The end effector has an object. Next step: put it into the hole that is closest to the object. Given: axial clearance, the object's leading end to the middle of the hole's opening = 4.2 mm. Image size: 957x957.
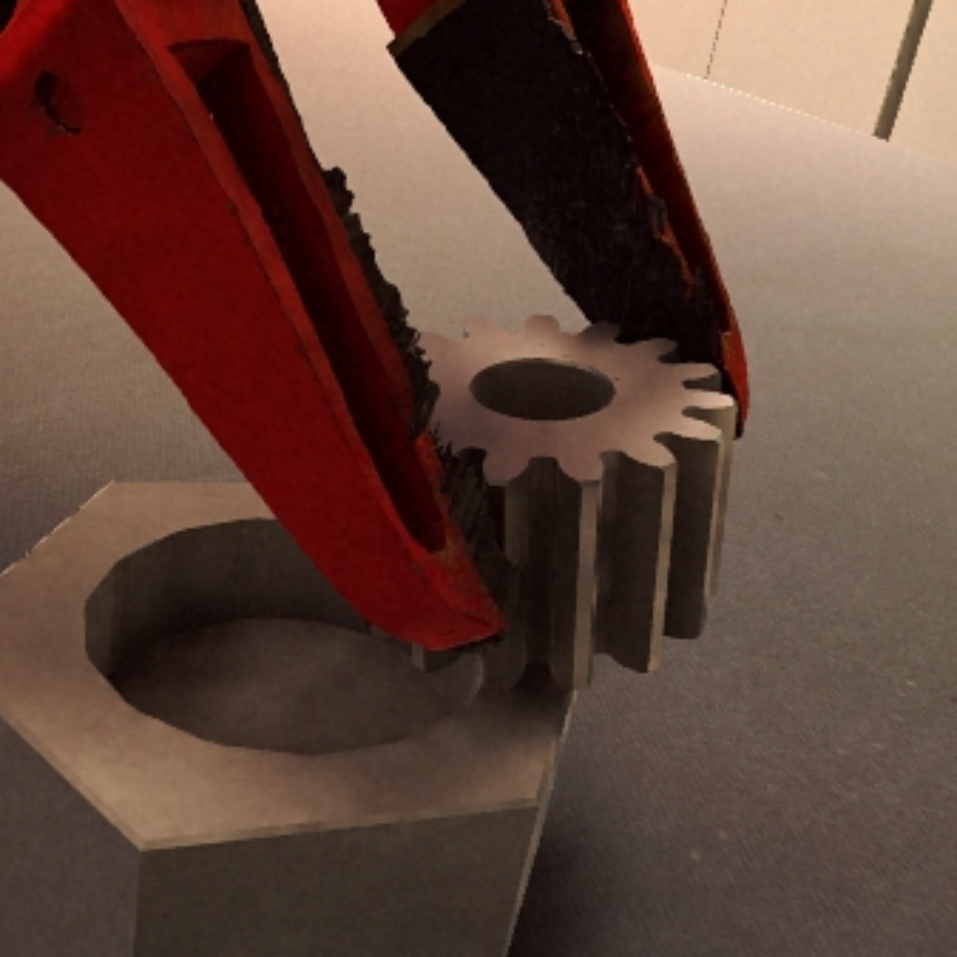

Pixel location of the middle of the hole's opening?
[299, 621]
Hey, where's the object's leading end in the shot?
[537, 580]
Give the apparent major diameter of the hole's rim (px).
412 px
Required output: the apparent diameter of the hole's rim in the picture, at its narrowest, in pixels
233 px
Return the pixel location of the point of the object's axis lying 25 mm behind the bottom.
[542, 390]
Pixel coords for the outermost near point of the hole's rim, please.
[255, 751]
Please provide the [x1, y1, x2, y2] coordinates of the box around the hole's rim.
[84, 519, 494, 754]
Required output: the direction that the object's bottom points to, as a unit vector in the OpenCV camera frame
[-0.07, 0.88, 0.48]
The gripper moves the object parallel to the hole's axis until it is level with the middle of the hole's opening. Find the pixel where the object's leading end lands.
[530, 610]
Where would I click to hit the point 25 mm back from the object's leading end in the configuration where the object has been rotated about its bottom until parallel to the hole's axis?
[580, 391]
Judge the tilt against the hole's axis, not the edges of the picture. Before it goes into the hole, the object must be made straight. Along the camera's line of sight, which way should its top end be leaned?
Away from the camera
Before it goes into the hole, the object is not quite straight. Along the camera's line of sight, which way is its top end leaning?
Toward the camera
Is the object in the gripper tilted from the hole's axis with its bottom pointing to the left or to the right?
right
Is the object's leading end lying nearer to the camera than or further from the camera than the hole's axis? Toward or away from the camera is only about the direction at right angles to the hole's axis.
further
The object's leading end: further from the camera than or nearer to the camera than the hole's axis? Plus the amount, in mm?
further, 9.5 mm
